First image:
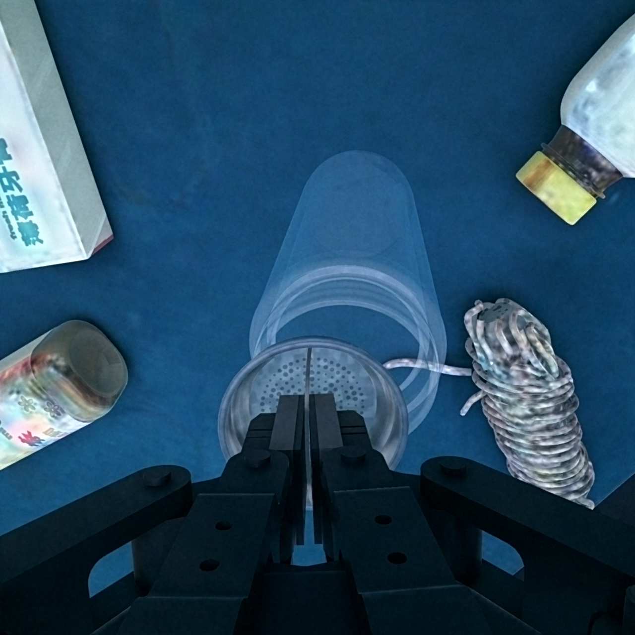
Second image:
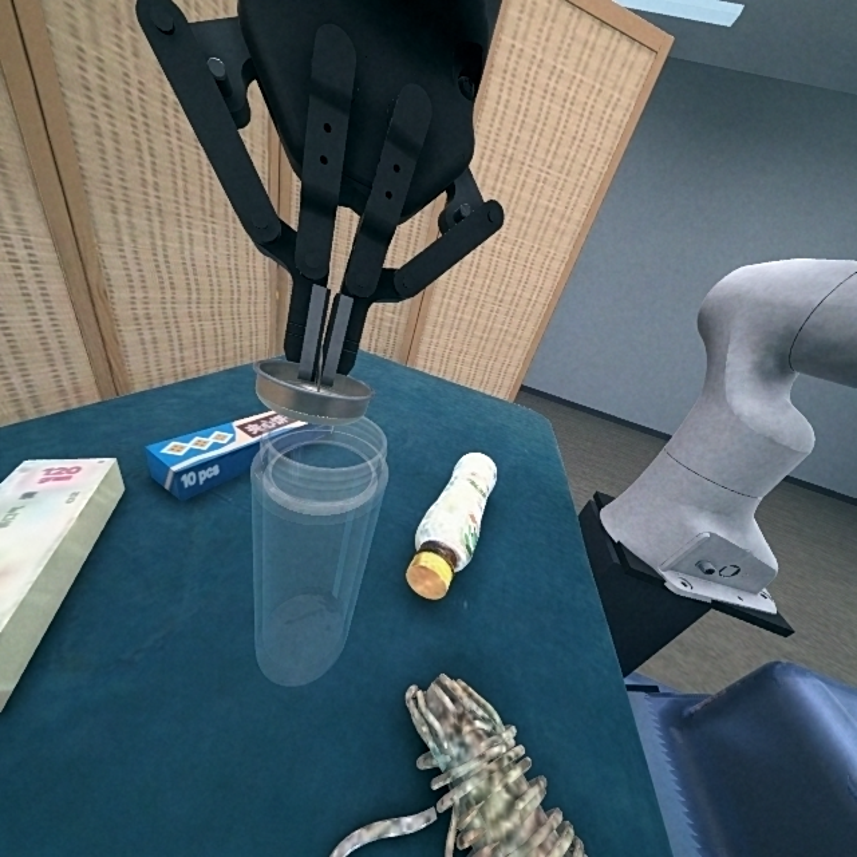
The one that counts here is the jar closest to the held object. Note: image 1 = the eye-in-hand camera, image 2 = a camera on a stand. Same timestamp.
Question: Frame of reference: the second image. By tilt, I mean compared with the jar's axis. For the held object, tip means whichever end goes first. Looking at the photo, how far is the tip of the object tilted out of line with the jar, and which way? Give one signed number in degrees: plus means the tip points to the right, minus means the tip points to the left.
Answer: -5.8°
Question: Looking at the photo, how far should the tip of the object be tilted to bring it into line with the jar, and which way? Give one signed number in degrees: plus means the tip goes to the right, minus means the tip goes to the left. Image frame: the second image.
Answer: 5.8°
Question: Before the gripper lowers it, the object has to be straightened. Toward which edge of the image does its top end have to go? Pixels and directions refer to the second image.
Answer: Left
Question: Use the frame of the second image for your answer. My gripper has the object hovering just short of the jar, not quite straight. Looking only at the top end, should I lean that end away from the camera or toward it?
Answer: Toward the camera.
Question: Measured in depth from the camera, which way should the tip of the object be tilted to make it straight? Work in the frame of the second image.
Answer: Away from the camera
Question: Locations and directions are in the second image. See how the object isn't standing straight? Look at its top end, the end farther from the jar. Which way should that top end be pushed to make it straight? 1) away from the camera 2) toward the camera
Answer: 2
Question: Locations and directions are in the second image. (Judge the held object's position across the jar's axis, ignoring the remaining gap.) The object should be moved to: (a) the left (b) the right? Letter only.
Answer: b
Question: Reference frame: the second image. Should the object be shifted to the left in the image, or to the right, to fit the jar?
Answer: It should be shifted to the right.
